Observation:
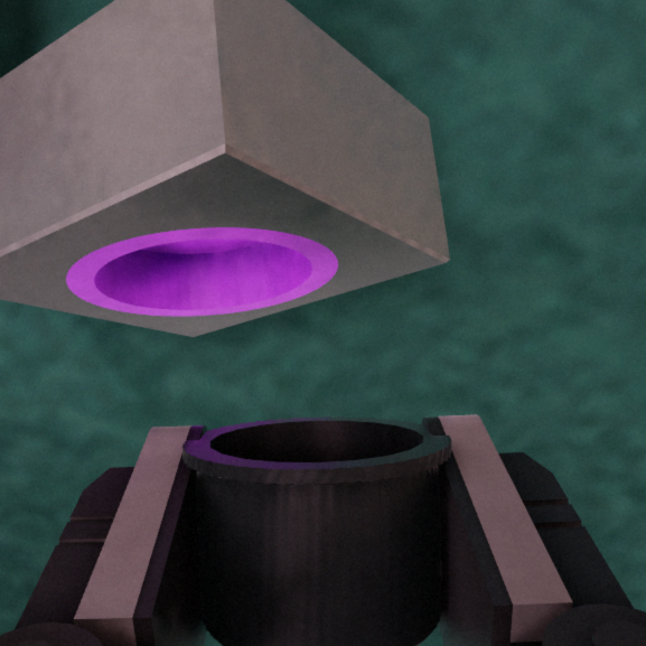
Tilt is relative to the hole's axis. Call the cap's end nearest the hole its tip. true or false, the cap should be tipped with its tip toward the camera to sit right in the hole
false

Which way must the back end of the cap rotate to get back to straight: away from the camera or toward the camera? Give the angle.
Toward the camera, 17°

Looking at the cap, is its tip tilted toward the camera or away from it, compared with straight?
toward

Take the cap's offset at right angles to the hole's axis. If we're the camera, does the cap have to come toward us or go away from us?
away from us

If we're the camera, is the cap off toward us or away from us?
toward us

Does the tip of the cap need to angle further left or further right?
Further left

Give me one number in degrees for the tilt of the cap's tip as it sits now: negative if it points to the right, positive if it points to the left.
-3°

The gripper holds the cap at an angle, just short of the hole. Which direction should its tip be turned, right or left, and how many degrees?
Left, 3 degrees

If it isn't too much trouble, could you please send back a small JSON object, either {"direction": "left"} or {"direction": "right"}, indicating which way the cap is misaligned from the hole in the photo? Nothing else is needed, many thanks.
{"direction": "right"}
